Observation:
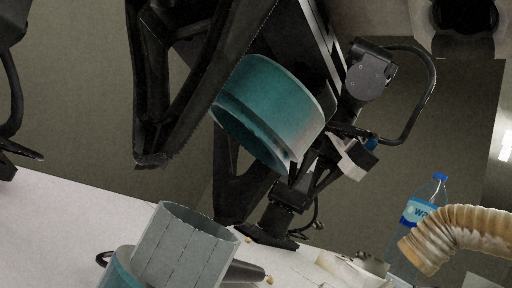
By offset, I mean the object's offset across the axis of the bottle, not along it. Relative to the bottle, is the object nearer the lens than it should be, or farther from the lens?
Farther

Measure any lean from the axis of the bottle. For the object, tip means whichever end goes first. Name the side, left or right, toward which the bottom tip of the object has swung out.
left

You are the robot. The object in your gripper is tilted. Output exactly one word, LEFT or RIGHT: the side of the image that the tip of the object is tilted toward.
LEFT

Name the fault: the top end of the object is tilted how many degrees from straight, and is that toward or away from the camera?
6 degrees away from the camera

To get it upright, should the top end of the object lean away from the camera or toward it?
toward
